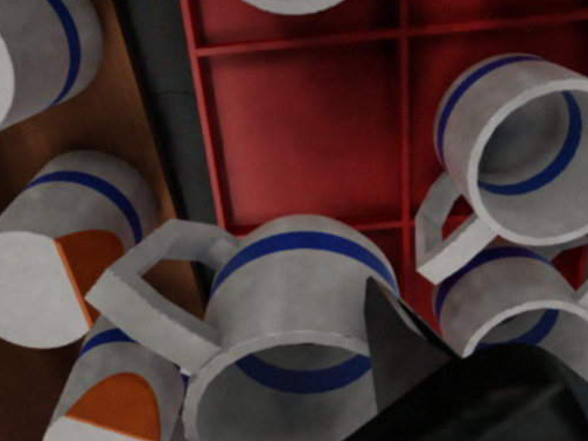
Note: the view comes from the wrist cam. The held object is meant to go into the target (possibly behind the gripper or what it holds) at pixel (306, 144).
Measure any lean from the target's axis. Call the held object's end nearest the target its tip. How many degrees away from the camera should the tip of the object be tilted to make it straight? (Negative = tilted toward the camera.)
3.5°

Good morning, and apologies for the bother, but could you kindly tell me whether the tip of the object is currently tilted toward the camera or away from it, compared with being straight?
Toward

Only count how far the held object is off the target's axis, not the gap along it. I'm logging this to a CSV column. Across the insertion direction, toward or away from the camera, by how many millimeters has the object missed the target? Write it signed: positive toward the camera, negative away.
-25.3

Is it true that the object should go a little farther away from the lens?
No

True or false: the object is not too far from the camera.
False

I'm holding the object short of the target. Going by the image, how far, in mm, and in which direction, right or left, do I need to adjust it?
3.6 mm, right
